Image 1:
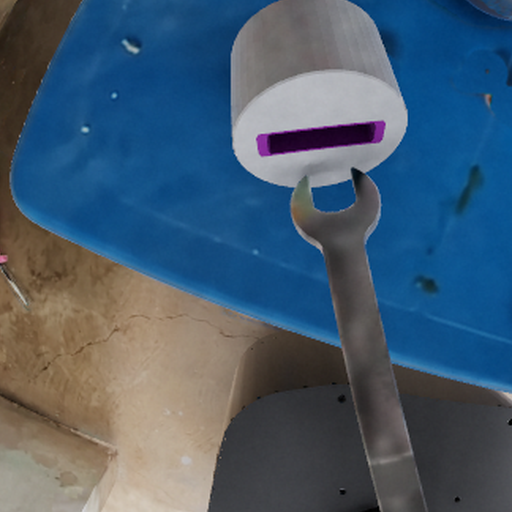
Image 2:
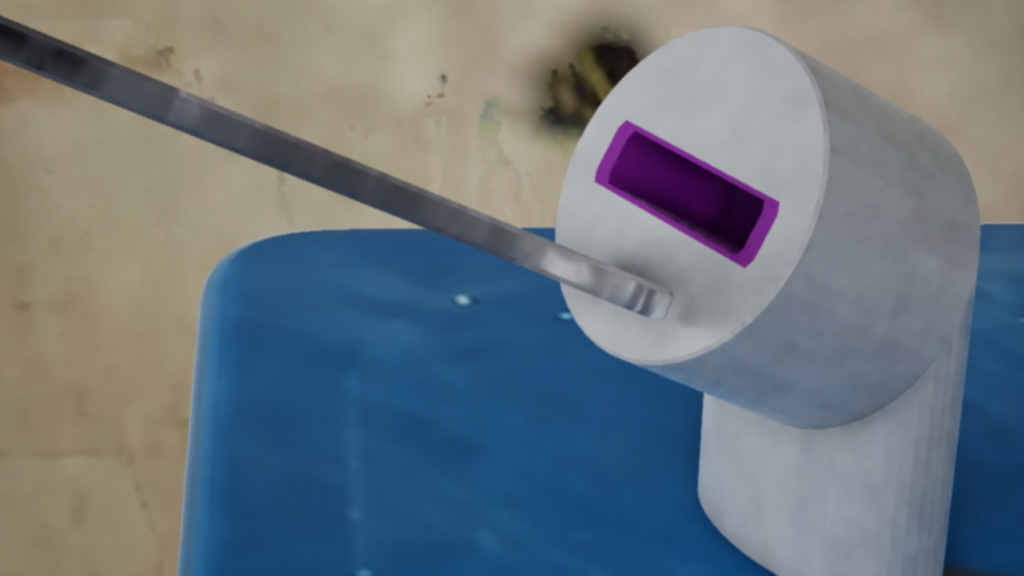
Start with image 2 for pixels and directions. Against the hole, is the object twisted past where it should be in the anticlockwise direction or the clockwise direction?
anticlockwise

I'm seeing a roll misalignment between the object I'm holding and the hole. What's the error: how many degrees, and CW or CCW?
6° CCW

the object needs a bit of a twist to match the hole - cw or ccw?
cw

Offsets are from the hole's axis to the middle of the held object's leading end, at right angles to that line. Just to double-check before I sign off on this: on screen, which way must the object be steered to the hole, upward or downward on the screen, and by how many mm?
Upward, 16.5 mm

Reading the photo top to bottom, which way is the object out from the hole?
Toward the bottom
